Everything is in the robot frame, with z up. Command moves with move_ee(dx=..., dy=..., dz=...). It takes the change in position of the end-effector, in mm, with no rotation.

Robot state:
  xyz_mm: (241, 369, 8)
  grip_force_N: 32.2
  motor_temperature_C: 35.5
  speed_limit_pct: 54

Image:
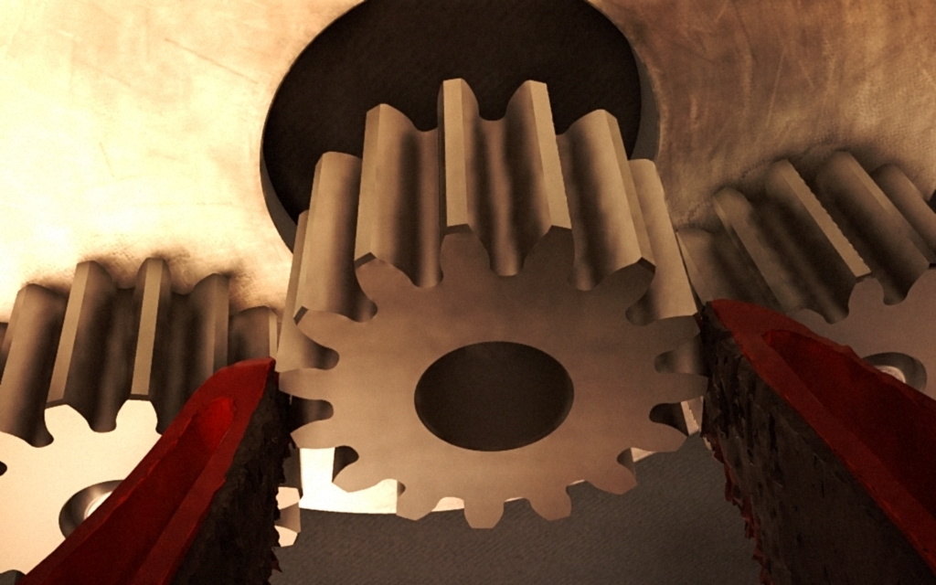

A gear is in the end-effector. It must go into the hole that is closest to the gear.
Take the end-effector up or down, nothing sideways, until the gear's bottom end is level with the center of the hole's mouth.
move_ee(dx=0, dy=0, dz=-15)
